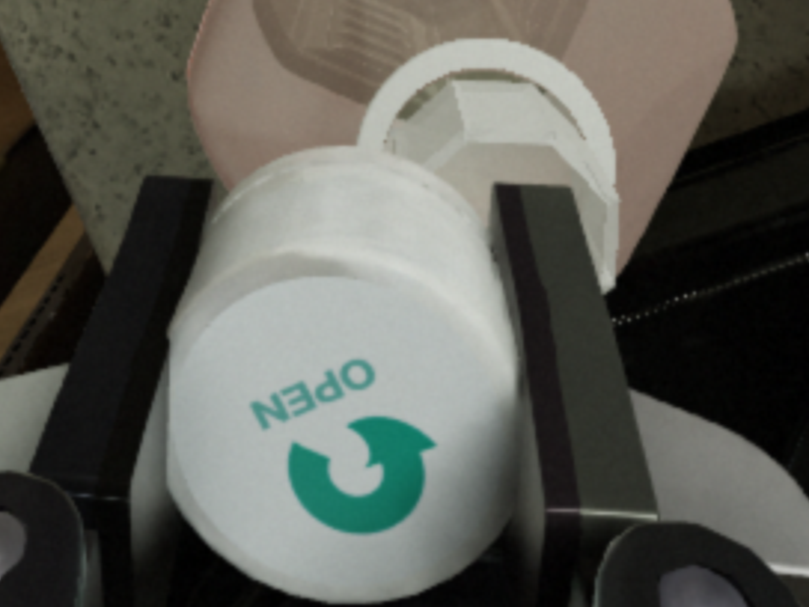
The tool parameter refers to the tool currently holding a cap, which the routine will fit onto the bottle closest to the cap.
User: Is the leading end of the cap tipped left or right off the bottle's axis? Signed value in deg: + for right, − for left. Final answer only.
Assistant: -1

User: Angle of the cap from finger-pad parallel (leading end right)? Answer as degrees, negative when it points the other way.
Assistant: 0
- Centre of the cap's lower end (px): (348, 295)
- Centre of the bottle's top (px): (505, 235)
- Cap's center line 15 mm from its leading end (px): (344, 383)
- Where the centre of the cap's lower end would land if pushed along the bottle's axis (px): (351, 251)
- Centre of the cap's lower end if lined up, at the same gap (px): (517, 279)
